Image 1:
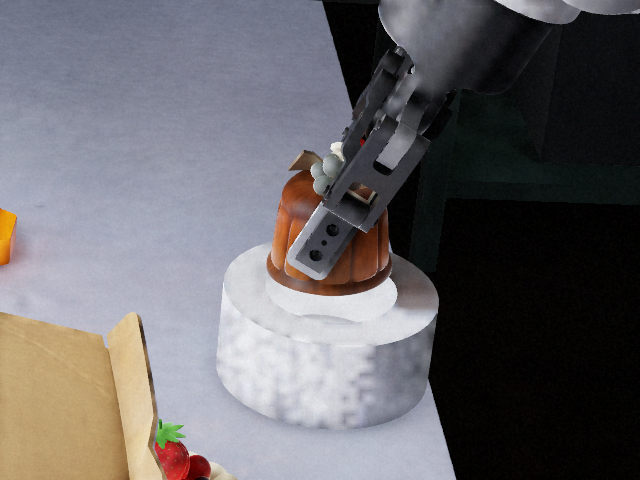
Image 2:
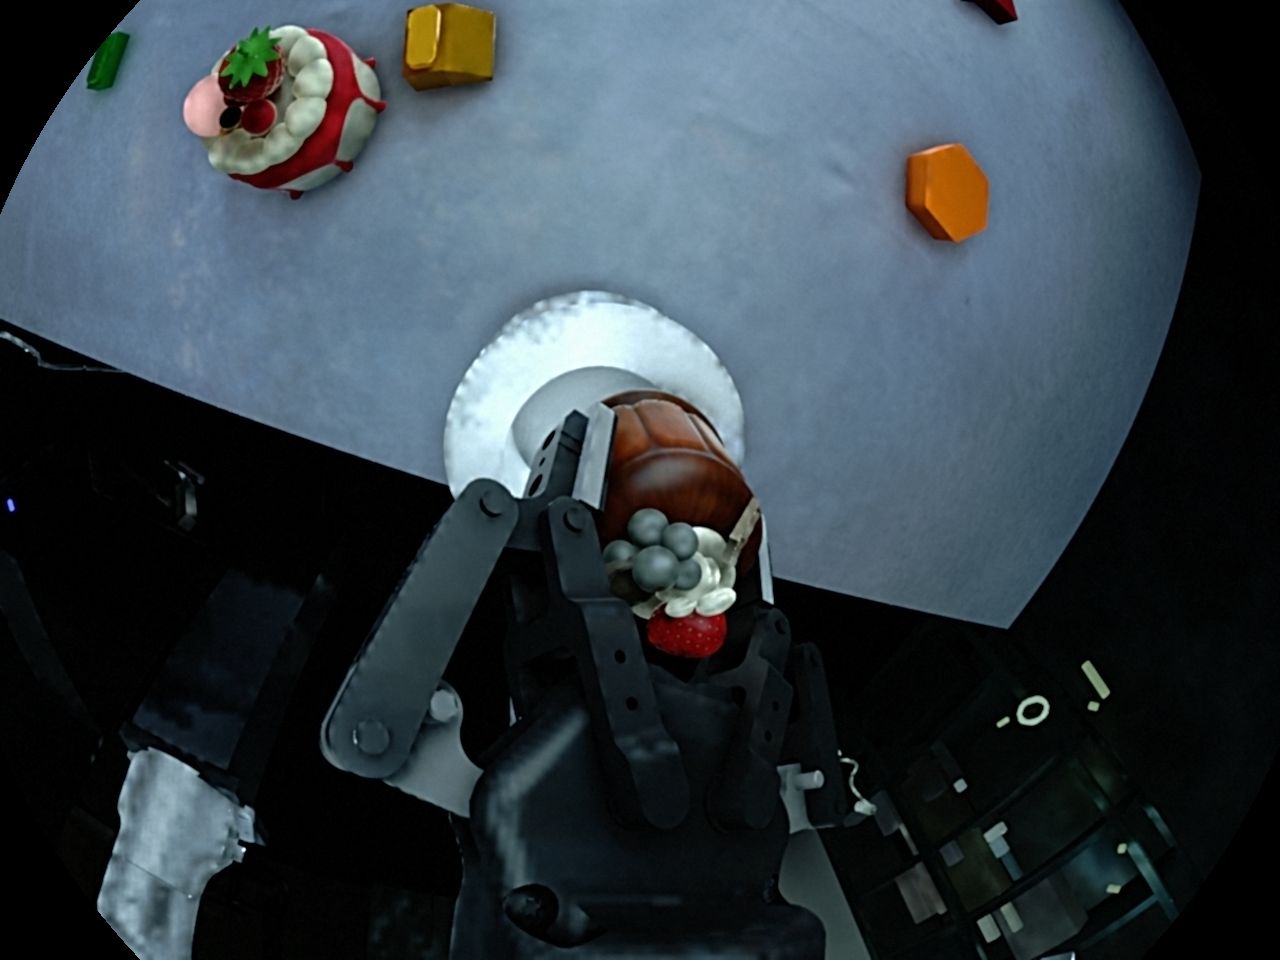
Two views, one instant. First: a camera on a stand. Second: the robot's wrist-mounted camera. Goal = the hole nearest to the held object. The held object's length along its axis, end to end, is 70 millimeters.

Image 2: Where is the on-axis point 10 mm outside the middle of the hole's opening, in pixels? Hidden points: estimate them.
[601, 473]
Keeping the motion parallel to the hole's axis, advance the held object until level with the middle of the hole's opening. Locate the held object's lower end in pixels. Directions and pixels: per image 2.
[638, 474]
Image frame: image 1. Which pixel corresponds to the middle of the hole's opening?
[331, 288]
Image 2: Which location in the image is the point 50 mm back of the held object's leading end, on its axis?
[682, 557]
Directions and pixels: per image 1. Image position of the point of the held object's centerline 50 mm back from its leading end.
[333, 178]
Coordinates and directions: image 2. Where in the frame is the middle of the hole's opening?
[598, 460]
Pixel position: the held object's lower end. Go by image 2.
[640, 478]
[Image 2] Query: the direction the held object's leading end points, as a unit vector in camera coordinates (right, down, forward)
[-0.22, -0.41, 0.89]
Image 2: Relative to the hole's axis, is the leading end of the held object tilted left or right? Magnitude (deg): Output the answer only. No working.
left, 3.6°
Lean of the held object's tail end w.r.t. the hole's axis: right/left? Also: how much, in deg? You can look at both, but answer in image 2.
right, 3.6°
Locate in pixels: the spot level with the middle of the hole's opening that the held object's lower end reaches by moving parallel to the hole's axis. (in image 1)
[328, 273]
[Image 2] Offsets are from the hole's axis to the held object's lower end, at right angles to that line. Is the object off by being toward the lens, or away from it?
Away from the lens, 9.6 mm.
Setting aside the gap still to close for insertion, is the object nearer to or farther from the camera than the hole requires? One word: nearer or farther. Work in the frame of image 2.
farther
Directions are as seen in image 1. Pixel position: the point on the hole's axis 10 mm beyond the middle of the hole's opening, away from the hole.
[333, 271]
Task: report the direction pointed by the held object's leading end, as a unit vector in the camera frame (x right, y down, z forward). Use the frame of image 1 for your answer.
[-0.04, 0.89, 0.46]
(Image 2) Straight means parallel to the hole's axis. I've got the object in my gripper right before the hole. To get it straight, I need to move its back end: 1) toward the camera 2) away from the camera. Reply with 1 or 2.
2
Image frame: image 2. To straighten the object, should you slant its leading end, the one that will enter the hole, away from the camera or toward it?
toward
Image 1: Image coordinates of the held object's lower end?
[329, 268]
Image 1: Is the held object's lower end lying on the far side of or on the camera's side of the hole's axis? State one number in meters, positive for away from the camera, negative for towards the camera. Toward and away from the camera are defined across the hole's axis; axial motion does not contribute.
0.0153
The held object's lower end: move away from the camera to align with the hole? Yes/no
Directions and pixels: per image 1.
no
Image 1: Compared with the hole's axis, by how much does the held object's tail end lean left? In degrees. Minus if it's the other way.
3.7
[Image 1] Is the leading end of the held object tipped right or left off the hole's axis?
right
